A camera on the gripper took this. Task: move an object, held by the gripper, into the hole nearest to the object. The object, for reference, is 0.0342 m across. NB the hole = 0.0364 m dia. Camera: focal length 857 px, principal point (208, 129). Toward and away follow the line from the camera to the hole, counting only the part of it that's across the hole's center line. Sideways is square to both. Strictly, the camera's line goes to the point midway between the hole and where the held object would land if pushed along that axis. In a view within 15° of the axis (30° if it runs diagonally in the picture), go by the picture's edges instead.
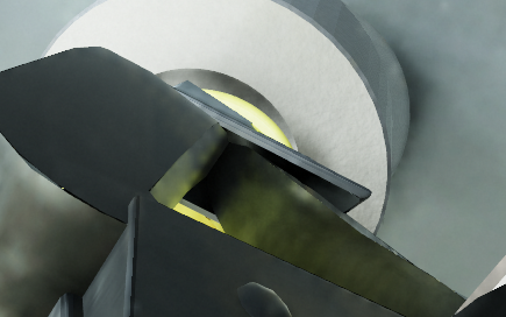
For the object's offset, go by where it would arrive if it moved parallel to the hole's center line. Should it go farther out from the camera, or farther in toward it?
Farther out from the camera, 1.6 mm.

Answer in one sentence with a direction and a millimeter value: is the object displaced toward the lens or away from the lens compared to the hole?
It is displaced 1.6 mm toward the lens.

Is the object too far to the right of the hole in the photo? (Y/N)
Y

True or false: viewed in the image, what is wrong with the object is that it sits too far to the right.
True

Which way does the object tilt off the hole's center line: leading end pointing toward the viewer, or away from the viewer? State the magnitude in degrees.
Away, 5°

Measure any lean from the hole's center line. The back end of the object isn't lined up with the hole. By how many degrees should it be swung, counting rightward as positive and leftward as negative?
+3°
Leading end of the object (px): (202, 188)
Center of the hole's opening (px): (197, 166)
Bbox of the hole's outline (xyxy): [98, 68, 300, 256]
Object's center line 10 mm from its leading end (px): (188, 210)
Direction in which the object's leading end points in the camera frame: [0.21, -0.28, 0.94]
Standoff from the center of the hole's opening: 9.2 mm
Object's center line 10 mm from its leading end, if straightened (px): (188, 216)
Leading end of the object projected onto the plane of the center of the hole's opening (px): (213, 165)
